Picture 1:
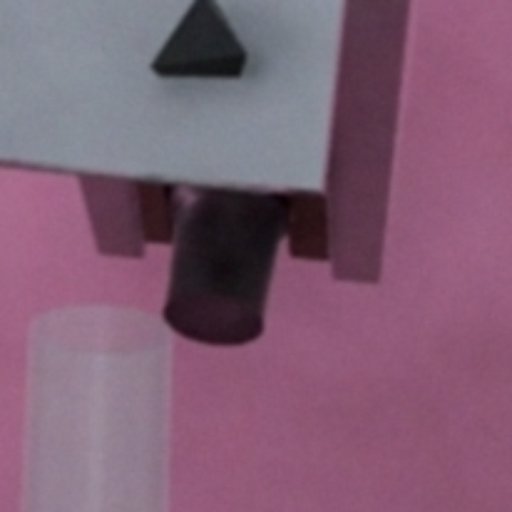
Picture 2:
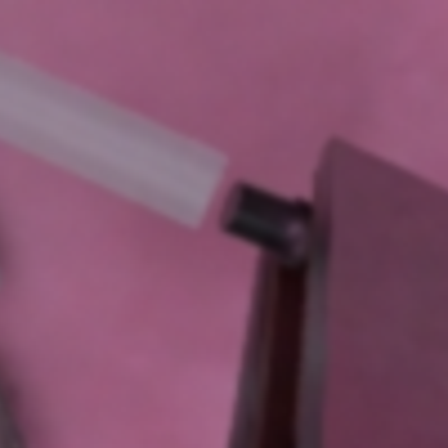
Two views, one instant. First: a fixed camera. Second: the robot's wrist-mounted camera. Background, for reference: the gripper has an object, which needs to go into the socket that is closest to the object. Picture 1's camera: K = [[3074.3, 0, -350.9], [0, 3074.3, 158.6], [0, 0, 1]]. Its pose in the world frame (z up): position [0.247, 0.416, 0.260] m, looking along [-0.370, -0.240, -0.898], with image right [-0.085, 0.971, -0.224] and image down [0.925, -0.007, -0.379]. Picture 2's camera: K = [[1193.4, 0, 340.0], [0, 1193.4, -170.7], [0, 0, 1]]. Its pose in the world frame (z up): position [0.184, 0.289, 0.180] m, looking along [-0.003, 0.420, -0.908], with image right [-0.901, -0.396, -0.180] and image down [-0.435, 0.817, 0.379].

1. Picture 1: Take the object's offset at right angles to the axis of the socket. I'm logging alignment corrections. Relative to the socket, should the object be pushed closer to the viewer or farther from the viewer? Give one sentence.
It should be pushed closer to the viewer.
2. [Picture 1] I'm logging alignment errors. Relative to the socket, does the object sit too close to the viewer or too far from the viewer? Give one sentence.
It sits too far from the viewer.
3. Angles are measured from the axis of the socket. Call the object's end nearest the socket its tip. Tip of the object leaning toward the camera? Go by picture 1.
Yes
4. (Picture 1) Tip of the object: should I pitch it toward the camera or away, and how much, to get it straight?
Away, 10°
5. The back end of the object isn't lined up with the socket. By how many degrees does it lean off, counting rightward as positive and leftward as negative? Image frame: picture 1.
+7°
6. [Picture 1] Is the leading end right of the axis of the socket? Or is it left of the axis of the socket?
right
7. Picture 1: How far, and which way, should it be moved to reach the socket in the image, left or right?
7.6 mm left
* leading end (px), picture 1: (213, 319)
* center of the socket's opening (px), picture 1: (100, 331)
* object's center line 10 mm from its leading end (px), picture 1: (232, 200)
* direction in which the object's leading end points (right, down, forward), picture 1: [-0.23, 0.82, -0.52]
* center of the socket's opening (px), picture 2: (212, 192)
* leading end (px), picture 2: (230, 205)
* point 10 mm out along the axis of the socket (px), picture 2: (284, 225)
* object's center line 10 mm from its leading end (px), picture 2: (296, 231)
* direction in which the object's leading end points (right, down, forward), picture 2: [-0.87, -0.43, -0.24]
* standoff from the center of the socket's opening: 3.5 mm
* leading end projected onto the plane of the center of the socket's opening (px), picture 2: (207, 194)
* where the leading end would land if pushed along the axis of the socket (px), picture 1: (212, 367)
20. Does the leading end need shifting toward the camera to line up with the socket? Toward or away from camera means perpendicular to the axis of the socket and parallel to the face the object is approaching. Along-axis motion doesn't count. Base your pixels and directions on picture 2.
yes
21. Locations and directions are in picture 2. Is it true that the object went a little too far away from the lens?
Yes
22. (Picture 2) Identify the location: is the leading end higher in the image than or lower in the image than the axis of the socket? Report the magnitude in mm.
0.5 mm lower
